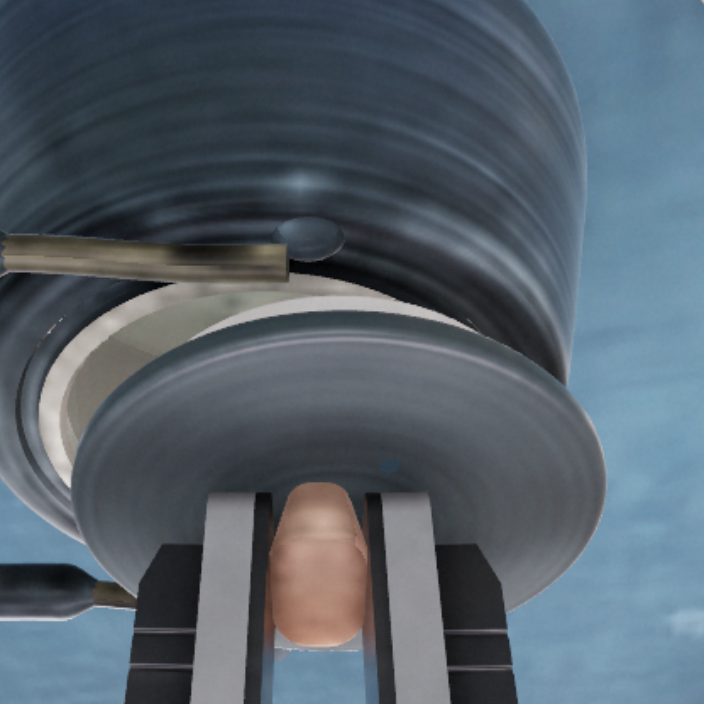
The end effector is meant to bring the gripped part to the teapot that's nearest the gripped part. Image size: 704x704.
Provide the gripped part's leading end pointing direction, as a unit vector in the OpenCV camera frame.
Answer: [0.03, -0.79, 0.61]
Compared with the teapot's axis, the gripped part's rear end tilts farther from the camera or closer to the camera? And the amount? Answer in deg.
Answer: closer, 1 degree
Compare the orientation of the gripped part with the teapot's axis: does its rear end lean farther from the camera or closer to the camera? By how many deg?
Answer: closer, 1 degree
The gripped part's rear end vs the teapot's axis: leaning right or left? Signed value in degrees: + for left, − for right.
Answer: 1
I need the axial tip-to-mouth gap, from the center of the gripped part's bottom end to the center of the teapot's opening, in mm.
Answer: 6.7 mm
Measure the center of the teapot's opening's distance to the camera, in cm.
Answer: 15.3 cm
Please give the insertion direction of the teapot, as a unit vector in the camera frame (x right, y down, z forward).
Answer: [0.01, -0.80, 0.59]
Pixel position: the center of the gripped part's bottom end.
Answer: [333, 438]
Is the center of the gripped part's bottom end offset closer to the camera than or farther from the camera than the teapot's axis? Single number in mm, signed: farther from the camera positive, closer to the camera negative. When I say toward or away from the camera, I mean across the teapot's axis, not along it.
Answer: -8.5
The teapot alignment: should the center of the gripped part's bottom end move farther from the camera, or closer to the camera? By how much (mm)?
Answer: farther, 8.5 mm
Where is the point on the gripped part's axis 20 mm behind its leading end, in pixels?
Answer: [336, 574]
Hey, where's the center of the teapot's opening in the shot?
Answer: [265, 440]
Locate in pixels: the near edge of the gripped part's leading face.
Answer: [337, 292]
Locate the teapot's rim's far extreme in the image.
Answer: [270, 551]
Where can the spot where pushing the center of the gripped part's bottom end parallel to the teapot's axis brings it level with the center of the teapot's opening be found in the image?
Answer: [332, 397]
